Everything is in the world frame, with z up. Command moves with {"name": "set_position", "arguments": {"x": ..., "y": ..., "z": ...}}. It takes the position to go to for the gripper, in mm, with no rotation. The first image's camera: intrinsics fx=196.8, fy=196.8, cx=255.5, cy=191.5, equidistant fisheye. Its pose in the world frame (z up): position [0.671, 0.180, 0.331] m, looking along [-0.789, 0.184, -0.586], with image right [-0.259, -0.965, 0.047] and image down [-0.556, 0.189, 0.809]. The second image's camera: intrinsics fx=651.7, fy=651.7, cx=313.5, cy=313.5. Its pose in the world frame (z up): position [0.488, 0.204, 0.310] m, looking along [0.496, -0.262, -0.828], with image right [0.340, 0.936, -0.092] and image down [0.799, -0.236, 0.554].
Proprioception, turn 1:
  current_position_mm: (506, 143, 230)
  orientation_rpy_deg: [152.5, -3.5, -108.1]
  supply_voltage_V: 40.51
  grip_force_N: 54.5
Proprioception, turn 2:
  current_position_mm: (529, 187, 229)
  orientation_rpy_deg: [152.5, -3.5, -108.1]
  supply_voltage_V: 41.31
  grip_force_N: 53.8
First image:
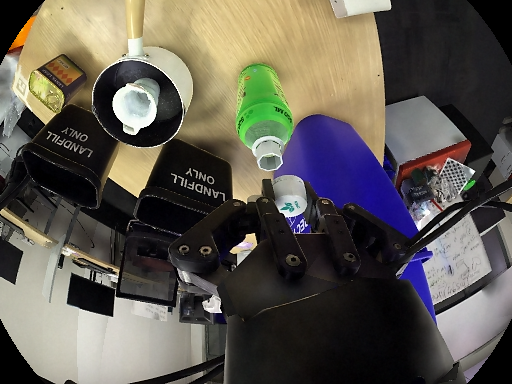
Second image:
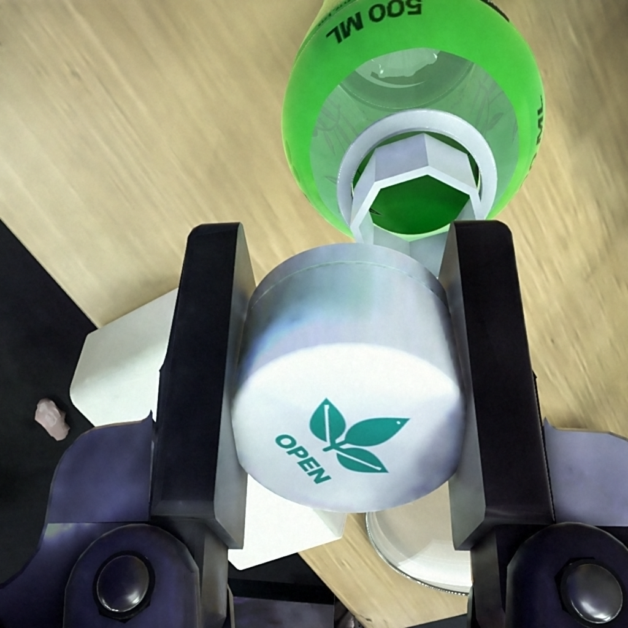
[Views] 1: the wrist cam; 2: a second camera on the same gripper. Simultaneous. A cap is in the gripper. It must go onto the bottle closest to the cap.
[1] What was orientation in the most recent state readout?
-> [152.5, -3.5, -108.1]
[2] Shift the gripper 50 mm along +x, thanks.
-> {"name": "set_position", "arguments": {"x": 579, "y": 187, "z": 229}}
